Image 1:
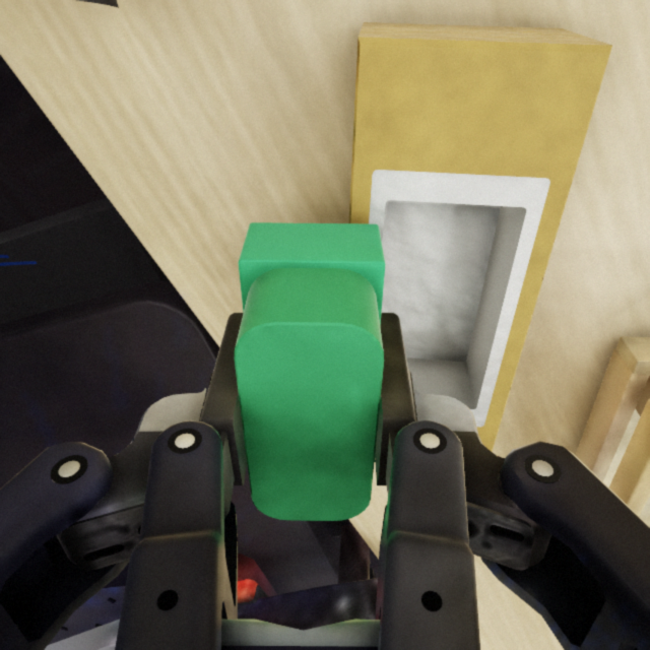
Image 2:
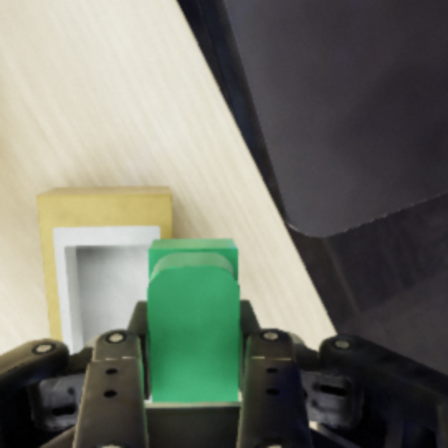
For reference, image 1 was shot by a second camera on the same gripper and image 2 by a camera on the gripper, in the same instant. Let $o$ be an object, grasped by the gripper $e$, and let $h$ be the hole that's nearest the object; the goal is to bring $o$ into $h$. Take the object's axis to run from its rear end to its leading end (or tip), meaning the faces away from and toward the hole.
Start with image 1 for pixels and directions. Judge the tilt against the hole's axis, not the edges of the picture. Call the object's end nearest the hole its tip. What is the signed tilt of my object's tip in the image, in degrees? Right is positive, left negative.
-5°
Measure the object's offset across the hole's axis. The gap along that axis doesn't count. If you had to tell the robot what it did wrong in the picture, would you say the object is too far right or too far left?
I'd say it's too far left.
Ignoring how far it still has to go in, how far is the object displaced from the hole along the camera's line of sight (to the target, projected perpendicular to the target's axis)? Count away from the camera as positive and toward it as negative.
+2 mm
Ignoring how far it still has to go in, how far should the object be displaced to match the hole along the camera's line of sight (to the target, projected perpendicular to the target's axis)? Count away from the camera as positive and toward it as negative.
-2 mm
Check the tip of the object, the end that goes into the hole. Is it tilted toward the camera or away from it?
Toward the camera
